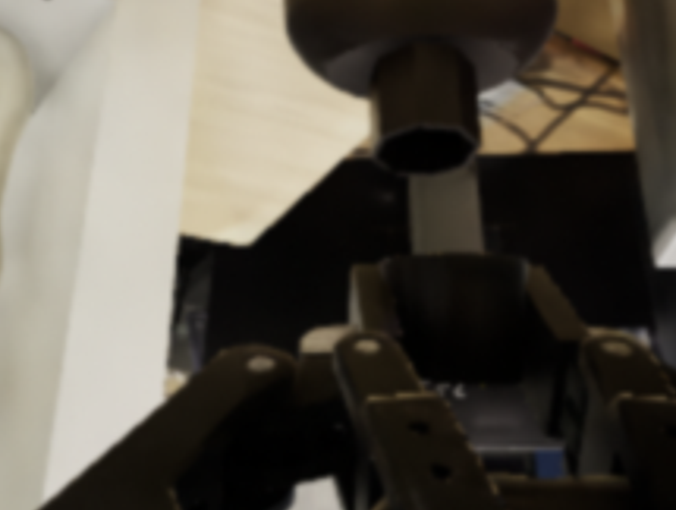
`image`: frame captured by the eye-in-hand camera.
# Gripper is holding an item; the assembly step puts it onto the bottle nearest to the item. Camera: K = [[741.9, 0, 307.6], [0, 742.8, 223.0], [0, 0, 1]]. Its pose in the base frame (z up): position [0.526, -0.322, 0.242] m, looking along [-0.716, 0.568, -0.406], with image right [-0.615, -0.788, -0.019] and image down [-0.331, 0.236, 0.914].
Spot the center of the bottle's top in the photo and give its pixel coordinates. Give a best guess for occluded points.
(425,152)
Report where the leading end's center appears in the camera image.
(451,262)
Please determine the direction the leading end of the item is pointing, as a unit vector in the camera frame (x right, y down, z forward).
[0.01, -0.98, 0.18]
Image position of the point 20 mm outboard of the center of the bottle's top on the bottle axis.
(429,229)
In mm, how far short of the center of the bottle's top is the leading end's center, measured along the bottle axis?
28.1 mm
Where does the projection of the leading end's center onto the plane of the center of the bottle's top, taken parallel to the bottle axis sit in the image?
(444,151)
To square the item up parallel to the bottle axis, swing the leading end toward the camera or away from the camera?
away
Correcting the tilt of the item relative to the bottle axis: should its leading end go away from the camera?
yes
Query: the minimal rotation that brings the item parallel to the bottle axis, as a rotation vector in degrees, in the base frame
[8, 11, 0]
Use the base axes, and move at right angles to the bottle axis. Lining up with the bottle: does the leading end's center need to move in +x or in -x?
+x
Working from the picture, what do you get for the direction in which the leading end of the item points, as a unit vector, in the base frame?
[0.19, -0.14, -0.97]
